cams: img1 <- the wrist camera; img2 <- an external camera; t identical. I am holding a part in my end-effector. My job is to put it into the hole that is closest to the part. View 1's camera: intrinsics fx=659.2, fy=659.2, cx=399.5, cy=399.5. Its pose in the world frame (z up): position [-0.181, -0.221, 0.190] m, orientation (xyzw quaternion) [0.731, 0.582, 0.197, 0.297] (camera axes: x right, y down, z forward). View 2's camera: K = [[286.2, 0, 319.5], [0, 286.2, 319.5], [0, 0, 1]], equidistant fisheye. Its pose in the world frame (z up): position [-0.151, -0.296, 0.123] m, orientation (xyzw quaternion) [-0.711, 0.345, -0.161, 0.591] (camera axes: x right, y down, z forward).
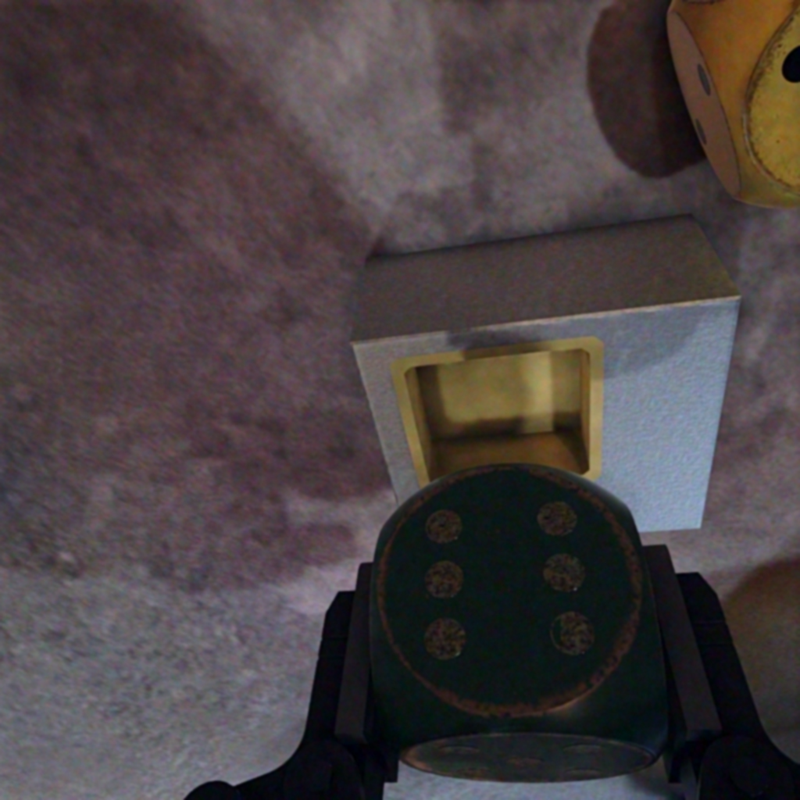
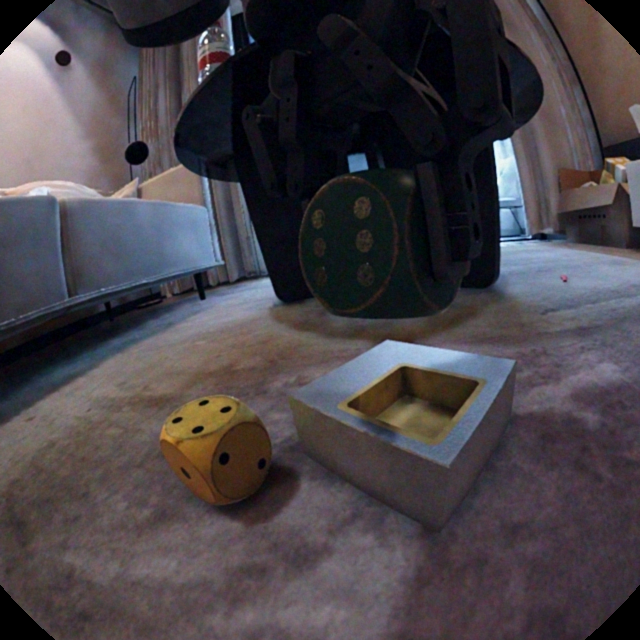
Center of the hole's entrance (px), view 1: (501, 424)
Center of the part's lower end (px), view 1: (505, 517)
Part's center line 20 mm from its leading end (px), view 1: (512, 603)
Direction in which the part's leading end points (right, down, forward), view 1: [0.03, -0.78, 0.62]
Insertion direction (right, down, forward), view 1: [0.06, -0.66, 0.75]
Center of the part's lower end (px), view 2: (386, 310)
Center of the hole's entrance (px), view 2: (415, 394)
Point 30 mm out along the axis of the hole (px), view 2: (412, 338)
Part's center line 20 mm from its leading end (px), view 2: (385, 260)
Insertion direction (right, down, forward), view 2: [0.18, 0.95, 0.25]
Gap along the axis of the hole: 48.2 mm
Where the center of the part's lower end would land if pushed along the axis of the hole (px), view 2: (396, 412)
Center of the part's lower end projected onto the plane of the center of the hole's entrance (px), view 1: (495, 381)
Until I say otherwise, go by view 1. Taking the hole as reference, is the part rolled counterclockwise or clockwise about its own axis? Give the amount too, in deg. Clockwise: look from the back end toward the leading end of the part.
1° counterclockwise
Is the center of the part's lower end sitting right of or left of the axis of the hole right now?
Left
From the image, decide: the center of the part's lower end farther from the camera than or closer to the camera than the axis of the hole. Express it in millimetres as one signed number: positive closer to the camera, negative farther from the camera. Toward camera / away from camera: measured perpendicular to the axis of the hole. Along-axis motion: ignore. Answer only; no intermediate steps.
17.0
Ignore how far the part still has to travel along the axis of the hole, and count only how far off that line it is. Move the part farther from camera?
Yes
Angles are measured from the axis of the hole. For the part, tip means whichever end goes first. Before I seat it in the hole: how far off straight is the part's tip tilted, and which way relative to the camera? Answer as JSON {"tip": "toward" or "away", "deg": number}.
{"tip": "toward", "deg": 10}
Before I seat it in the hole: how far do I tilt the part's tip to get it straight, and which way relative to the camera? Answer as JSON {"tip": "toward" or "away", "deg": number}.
{"tip": "away", "deg": 10}
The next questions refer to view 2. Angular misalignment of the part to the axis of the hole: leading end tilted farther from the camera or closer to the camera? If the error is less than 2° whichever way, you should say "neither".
Closer
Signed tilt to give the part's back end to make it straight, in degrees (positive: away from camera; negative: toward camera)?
-8°
